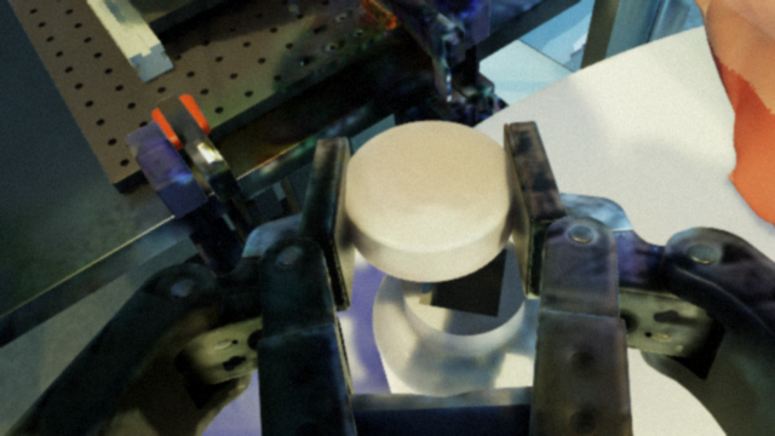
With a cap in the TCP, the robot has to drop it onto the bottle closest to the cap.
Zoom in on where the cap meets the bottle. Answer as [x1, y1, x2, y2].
[270, 10, 640, 380]
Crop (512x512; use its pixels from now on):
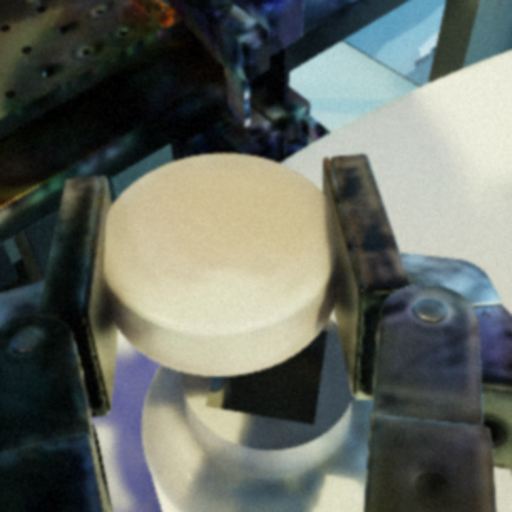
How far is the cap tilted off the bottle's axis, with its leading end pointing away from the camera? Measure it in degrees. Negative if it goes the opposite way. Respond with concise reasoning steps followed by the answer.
If it were straight, the cap would be seen about 34° from end-on
It's seen about 39° from end-on
Its rear end leans 39 - 34 = 5° further from the camera, so its leading end points nearer to the camera
Answer: -5
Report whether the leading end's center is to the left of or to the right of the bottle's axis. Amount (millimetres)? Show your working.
Leading end at [220, 280], bottle at [267, 367]
Gap along the axis ≈ 27.5 mm
Pushed straight on, it lands at [225, 356]
Its miss has a component of 42.0 px to the left
Scale that way ≈ 5.02 px/mm
Offset = 42.0 / 5.02 = 8.4 mm
Answer: 8.4 mm left
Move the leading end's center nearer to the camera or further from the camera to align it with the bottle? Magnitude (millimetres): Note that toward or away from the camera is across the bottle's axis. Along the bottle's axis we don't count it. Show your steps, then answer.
Leading end at [220, 280], bottle at [267, 367]
Gap along the axis ≈ 27.5 mm
Pushed straight on, it lands at [225, 356]
Its miss has a component of 11.4 px further from the camera
Scale that way ≈ 4.42 px/mm
Offset = 11.4 / 4.42 = 2.6 mm
Answer: 2.6 mm nearer
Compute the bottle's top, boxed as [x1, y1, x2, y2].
[180, 294, 355, 450]
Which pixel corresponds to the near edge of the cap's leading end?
[220, 378]
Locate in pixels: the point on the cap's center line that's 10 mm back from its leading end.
[218, 242]
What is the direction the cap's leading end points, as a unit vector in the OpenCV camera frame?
[0.10, 0.63, 0.77]
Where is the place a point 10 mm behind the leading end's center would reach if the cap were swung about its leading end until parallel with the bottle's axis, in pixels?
[218, 246]
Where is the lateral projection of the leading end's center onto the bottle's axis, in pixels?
[269, 292]
